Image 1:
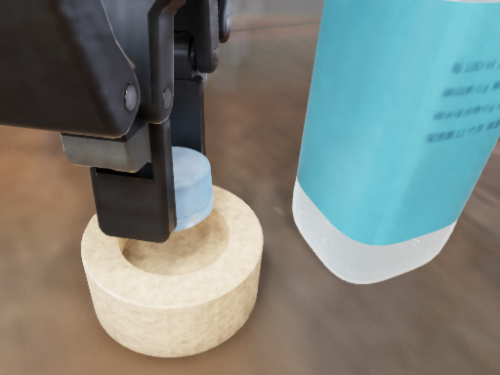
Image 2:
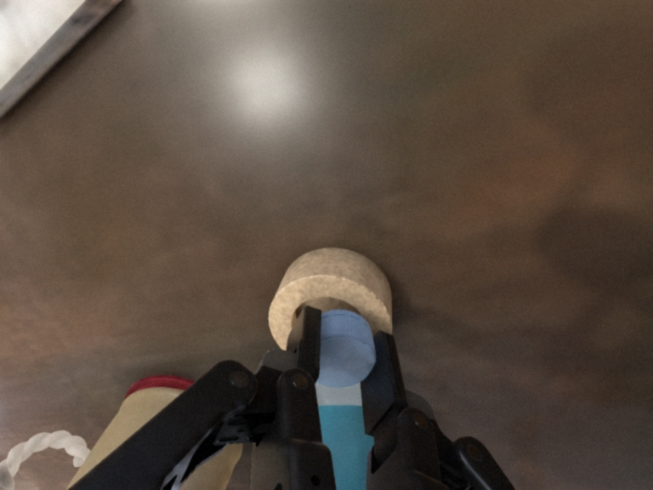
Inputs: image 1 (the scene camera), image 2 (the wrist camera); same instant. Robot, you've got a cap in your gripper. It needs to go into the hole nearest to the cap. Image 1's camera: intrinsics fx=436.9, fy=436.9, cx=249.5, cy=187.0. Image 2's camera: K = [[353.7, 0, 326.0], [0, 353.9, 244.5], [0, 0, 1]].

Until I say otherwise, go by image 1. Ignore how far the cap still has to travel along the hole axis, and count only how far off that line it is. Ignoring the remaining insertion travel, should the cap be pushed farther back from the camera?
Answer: No.
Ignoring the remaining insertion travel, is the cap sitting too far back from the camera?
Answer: Yes.
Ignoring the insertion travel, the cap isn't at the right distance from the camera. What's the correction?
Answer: Bring it closer to the camera.
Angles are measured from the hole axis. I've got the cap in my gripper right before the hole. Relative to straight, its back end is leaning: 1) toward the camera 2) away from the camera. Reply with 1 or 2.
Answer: 2
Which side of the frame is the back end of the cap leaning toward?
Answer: Left
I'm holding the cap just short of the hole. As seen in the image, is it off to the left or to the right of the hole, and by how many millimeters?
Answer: To the left, 2.1 mm
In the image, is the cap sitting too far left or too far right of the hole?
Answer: Left
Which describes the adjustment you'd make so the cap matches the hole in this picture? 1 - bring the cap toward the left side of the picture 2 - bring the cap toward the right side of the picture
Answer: 2
